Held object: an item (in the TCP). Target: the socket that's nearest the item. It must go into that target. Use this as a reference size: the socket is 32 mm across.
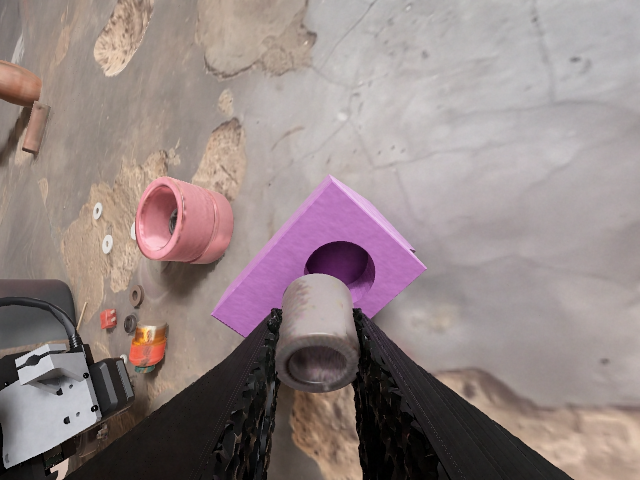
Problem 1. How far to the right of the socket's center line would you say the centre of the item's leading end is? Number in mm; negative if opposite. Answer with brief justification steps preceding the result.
Leading end at (317, 301), socket at (339, 274)
Gap along the axis ≈ 14.7 mm
Pushed straight in, it lands at (316, 283)
Its miss has a component of 23.4 px to the left
Scale that way ≈ 2.23 px/mm
Offset = 23.4 / 2.23 = 10.5 mm
So: -10.5
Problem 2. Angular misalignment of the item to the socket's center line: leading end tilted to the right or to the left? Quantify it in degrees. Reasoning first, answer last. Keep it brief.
Leading end at (317, 301)
20 mm back along its center line: (317, 341)
If it were straight, that would be at (317, 334)
The difference has a component of 1.1 px to the left
At about 3.03 px/mm, that's 1.1 / 3.03 = 0.4 mm
Its rear end leans asin(0.4 / 20) = 1° that way, so its leading end points to the right
So: 1° right
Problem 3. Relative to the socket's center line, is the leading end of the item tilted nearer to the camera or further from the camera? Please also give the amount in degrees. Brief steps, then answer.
If it were straight, the item would be seen about 32° from end-on
It's seen about 41° from end-on
Its rear end leans 41 - 32 = 9° further from the camera, so its leading end points nearer to the camera
So: 9° nearer
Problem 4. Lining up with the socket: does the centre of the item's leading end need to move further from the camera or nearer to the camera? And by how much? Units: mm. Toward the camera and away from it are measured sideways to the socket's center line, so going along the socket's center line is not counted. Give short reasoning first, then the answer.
Leading end at (317, 301), socket at (339, 274)
Gap along the axis ≈ 14.7 mm
Pushed straight in, it lands at (316, 283)
Its miss has a component of 6.2 px further from the camera
Scale that way ≈ 2.0 px/mm
Offset = 6.2 / 2.0 = 3.1 mm
So: 3.1 mm nearer
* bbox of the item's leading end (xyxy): [282, 272, 351, 326]
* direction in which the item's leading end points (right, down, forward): [-0.01, -0.48, 0.88]
